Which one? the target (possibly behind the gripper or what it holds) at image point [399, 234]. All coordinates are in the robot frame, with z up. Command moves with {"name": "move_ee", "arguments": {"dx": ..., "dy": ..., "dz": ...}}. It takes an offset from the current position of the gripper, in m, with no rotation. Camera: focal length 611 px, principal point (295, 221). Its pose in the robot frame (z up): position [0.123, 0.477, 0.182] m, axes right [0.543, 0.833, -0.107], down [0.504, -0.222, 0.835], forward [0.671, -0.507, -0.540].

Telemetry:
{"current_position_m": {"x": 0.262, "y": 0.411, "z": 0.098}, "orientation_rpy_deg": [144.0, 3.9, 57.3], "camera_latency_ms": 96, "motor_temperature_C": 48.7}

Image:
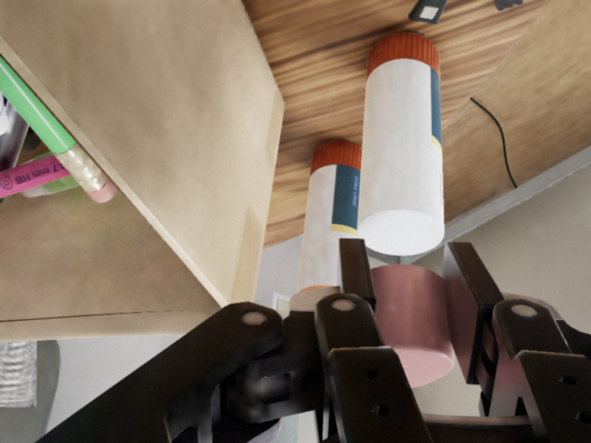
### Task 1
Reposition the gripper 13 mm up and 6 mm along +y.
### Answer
{"name": "move_ee", "arguments": {"dx": 0.000, "dy": 0.006, "dz": 0.013}}
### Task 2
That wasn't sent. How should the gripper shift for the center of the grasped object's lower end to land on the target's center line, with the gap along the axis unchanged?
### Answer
{"name": "move_ee", "arguments": {"dx": 0.003, "dy": -0.001, "dz": 0.000}}
